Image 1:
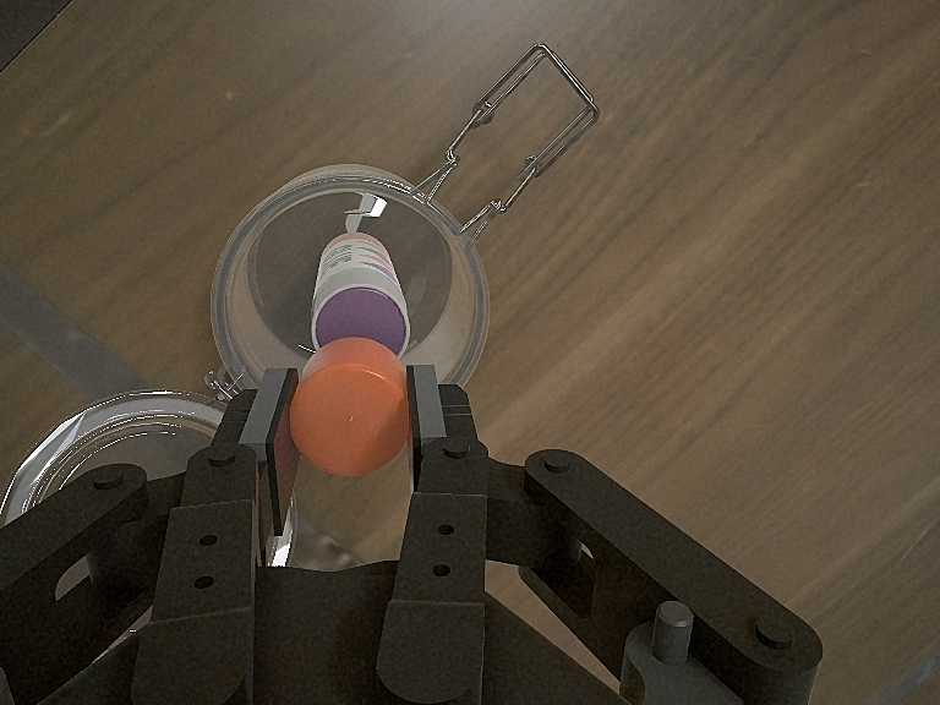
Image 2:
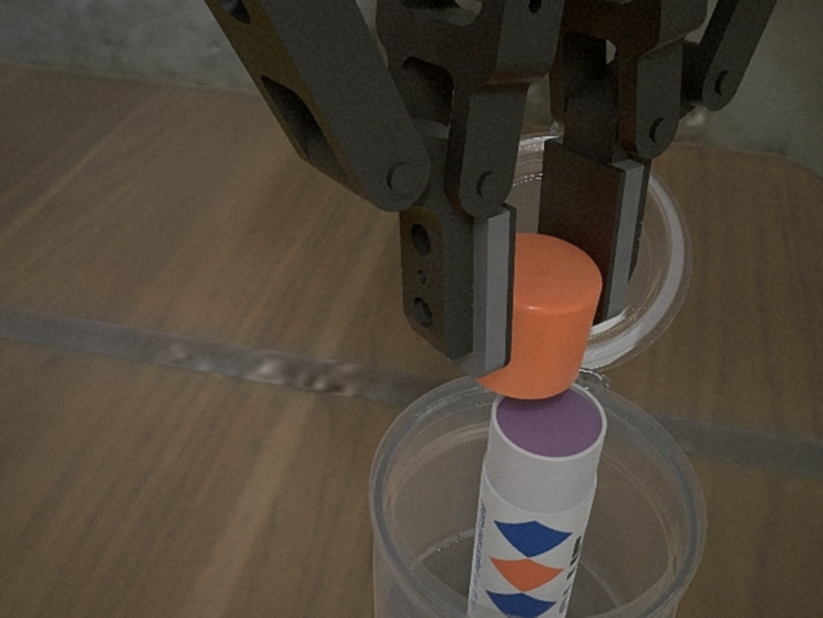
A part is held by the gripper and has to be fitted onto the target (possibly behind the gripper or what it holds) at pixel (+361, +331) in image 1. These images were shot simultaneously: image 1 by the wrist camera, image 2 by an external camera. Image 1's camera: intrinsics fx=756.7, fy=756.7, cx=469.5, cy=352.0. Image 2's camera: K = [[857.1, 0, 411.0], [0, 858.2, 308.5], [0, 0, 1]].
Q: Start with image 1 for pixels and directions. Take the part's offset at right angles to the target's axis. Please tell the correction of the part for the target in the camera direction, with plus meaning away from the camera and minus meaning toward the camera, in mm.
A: -13 mm
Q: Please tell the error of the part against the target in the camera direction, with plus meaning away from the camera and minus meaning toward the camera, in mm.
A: +13 mm
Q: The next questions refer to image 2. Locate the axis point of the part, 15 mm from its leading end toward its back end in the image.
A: (530, 304)
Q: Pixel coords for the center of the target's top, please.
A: (548, 415)
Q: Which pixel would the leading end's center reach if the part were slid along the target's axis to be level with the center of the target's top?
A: (516, 375)
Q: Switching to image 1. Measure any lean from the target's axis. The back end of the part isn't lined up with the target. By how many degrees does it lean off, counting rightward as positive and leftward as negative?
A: -3°
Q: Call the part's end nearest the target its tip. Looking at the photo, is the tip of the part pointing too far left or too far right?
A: It's pointing too far right.
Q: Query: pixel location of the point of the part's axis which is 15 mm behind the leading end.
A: (352, 408)
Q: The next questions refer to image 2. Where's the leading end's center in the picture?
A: (519, 355)
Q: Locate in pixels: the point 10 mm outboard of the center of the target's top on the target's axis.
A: (554, 383)
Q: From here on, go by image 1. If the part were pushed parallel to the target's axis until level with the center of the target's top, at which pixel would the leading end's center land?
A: (354, 381)
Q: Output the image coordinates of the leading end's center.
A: (354, 389)
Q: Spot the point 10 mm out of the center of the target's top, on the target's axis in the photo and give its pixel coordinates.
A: (362, 342)
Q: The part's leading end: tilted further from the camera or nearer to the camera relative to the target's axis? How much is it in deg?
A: 2° further
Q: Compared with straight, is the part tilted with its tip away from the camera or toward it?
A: It's tilted with its tip away from the camera.
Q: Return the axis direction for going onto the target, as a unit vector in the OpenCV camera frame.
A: [-0.16, -0.28, 0.95]
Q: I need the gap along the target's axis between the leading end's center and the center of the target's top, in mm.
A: 6
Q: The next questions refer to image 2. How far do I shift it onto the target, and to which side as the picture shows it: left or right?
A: 8 mm to the right
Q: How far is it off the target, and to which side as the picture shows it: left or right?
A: 8 mm to the left
